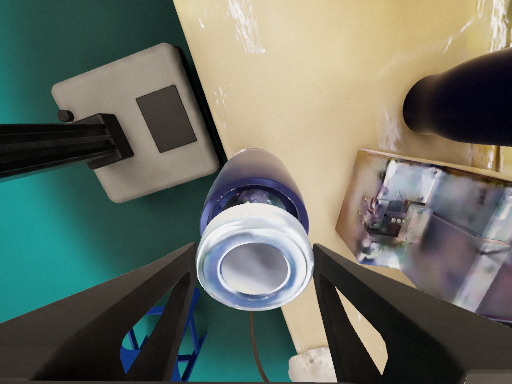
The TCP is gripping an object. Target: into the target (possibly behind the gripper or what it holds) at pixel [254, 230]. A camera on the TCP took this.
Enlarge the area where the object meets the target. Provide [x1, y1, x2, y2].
[110, 130, 330, 350]
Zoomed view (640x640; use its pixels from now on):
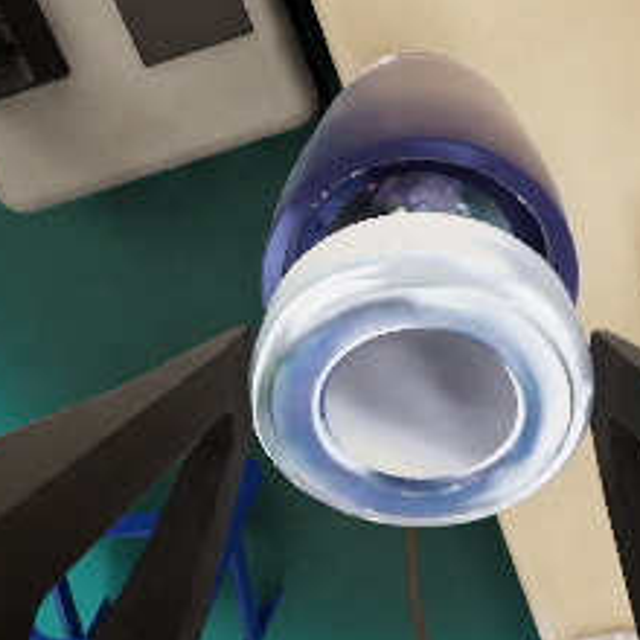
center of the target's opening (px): (420, 291)
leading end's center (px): (421, 353)
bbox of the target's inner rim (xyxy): [283, 159, 557, 406]
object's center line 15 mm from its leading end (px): (421, 410)
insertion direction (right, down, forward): [0.00, -0.30, 0.95]
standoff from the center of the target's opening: 24 mm
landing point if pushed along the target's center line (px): (421, 294)
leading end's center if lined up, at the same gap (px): (420, 350)
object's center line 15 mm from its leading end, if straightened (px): (421, 403)

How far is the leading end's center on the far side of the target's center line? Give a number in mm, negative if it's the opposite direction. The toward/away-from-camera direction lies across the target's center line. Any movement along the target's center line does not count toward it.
+1

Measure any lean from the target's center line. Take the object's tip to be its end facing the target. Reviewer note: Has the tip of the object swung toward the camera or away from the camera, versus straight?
The tip has swung 6.2° toward the camera.

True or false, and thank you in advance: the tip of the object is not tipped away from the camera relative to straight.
True

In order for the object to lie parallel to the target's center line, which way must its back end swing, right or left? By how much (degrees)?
right, 0.4°
